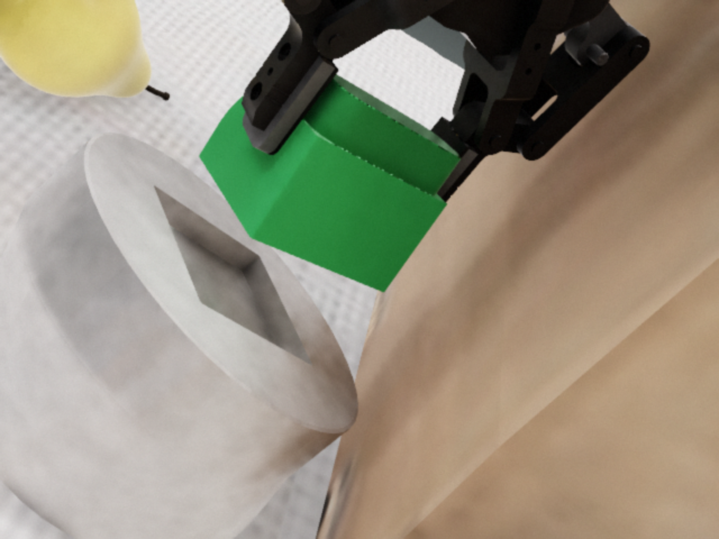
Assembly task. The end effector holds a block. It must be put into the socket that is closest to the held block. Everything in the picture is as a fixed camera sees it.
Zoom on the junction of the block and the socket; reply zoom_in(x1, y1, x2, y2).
zoom_in(80, 50, 490, 460)
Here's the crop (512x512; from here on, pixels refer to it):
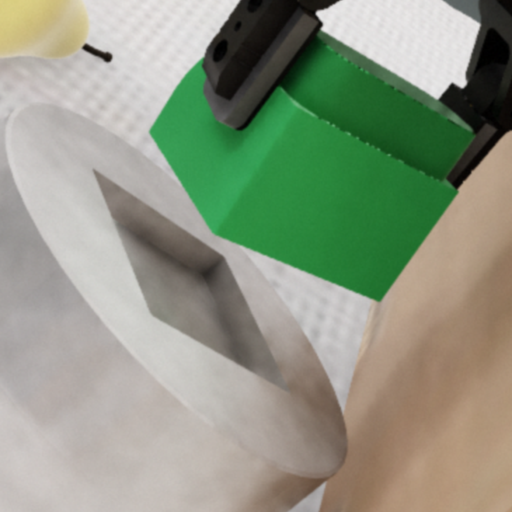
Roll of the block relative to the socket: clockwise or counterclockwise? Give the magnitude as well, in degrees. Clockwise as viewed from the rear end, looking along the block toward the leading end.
clockwise, 6 deg
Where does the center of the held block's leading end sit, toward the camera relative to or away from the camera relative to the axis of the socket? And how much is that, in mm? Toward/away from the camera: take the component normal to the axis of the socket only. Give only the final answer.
away, 6.6 mm
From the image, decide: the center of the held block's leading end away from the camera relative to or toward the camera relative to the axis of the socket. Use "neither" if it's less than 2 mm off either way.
away
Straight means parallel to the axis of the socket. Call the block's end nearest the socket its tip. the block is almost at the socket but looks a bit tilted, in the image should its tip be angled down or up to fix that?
its tip should be angled up.
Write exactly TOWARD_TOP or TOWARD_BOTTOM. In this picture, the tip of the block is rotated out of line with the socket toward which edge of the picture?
TOWARD_BOTTOM
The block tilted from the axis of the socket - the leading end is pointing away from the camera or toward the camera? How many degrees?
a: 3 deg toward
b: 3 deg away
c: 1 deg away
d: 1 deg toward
b
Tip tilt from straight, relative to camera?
3° away from the camera.
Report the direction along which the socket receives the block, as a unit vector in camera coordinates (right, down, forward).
[-0.75, 0.63, 0.20]
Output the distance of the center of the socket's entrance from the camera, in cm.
33.7 cm
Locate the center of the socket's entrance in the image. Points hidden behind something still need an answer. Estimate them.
(192, 282)
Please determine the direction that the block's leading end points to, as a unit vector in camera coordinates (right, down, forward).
[-0.55, 0.79, 0.26]
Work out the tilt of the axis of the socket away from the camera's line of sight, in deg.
72 deg
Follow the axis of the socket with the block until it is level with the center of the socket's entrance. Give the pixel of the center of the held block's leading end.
(195, 275)
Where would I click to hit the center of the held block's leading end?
(263, 215)
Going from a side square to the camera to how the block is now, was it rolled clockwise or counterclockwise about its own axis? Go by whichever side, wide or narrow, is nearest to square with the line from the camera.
counterclockwise
